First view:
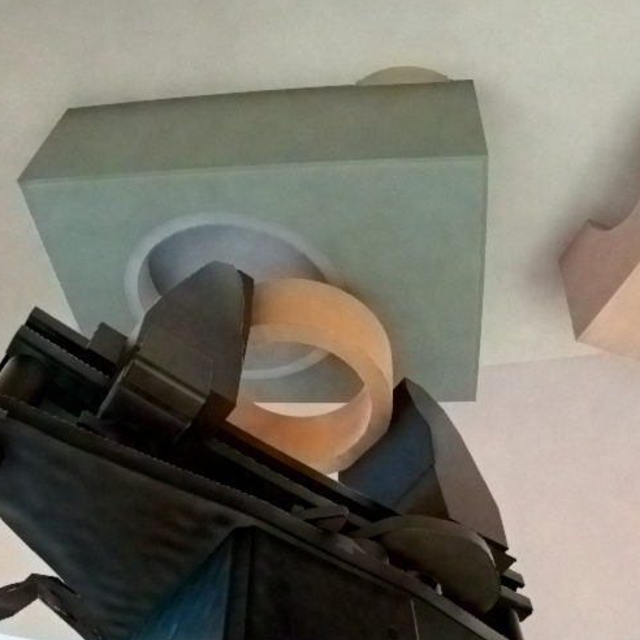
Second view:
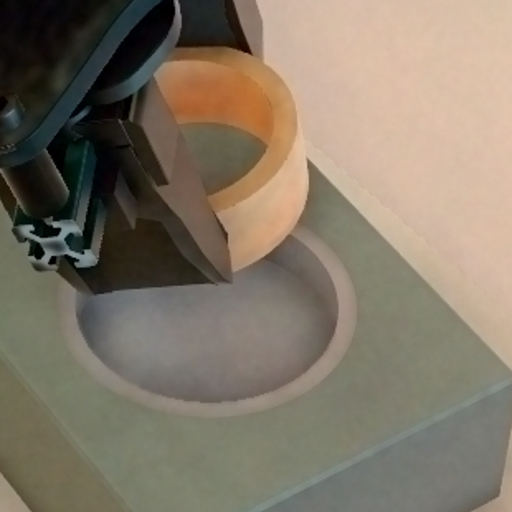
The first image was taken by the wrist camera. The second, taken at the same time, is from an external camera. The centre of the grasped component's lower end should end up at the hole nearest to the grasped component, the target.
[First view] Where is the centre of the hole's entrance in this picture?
(234, 303)
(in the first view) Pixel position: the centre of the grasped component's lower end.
(296, 359)
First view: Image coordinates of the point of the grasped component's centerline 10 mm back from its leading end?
(291, 389)
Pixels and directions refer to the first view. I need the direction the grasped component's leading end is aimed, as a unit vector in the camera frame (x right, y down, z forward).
[0.11, -0.48, 0.87]
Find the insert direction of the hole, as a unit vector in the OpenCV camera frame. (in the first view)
[0.13, -0.63, 0.76]
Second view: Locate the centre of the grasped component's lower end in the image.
(191, 191)
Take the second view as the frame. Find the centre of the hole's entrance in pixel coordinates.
(207, 303)
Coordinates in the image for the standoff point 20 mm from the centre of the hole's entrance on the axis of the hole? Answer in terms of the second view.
(211, 220)
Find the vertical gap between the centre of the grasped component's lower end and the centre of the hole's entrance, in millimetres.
11.6
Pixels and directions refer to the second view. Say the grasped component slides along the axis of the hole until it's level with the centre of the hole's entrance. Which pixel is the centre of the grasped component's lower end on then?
(189, 238)
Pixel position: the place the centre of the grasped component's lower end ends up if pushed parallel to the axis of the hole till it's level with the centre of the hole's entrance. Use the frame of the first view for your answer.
(301, 321)
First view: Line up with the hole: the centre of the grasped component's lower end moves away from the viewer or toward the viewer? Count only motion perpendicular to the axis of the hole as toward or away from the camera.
Toward
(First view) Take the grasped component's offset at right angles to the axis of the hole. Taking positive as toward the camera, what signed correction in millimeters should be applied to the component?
+1.3 mm
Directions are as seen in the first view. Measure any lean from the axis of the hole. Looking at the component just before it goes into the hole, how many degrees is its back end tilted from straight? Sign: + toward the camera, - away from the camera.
+11°
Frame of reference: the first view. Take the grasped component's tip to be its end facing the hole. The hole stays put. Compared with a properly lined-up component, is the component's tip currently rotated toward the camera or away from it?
The tip is rotated 11° away from the camera.
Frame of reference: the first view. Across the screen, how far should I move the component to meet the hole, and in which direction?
15.6 mm to the left
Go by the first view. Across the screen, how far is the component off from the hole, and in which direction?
15.6 mm to the right
